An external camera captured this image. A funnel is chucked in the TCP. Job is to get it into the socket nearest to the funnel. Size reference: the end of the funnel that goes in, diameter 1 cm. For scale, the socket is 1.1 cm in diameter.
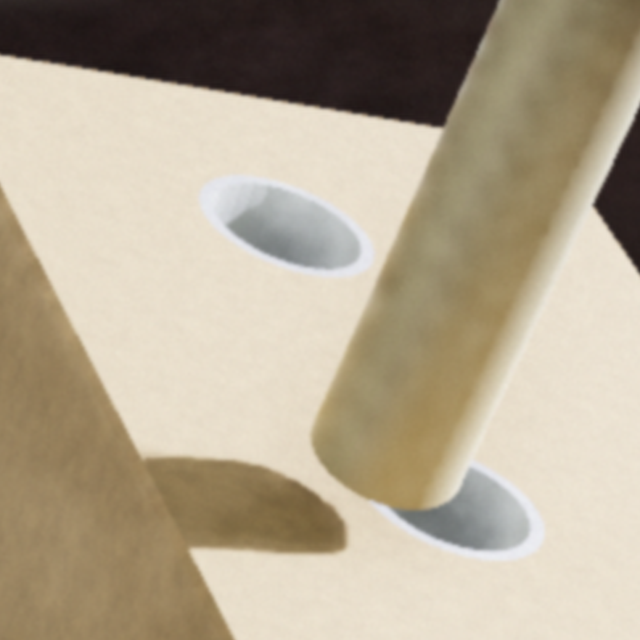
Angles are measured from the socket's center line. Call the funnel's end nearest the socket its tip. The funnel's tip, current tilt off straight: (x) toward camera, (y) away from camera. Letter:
y
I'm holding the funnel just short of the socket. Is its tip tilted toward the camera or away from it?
Away from the camera.
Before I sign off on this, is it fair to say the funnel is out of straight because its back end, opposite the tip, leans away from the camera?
No
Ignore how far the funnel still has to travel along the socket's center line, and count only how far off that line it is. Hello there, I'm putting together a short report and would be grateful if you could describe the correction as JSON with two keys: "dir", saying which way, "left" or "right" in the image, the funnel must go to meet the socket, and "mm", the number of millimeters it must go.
{"dir": "right", "mm": 4.9}
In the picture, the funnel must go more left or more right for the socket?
More right
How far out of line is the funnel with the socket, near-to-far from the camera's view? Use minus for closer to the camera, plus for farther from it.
-7.0 mm
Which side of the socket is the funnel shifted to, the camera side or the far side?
The camera side, 7.0 mm.
